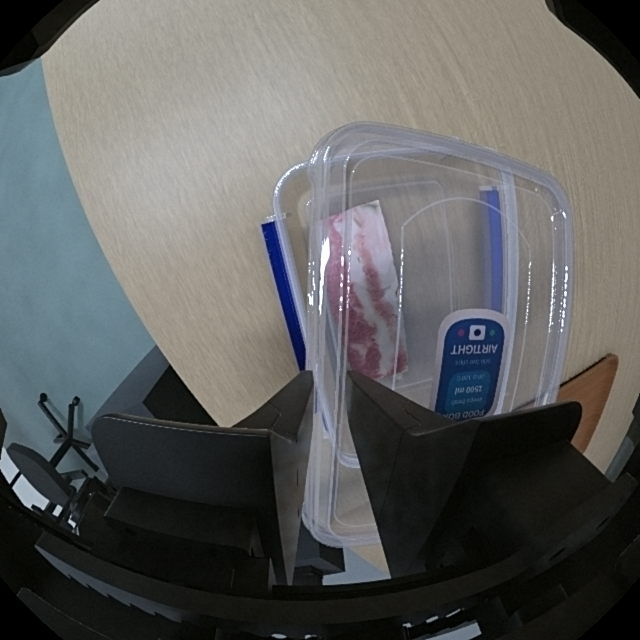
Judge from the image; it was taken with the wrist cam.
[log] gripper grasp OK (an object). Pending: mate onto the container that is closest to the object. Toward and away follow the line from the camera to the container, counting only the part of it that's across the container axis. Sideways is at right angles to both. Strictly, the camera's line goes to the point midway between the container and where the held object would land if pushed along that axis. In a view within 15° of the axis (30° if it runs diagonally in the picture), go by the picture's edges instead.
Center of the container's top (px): [426, 338]
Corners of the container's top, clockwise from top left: [264, 170], [510, 147], [497, 428], [340, 472]
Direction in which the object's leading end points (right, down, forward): [-0.07, -0.14, 0.99]
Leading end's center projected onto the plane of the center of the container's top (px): [430, 337]
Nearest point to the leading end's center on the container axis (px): [449, 366]
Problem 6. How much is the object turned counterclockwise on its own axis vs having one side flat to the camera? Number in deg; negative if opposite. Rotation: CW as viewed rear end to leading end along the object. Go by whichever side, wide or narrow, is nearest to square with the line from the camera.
26
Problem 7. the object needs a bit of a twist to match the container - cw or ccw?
ccw
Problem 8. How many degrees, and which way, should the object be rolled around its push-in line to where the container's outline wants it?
14° counterclockwise.
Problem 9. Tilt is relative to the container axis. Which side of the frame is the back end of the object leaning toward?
Right
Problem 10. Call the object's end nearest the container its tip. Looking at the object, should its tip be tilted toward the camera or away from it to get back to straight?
toward
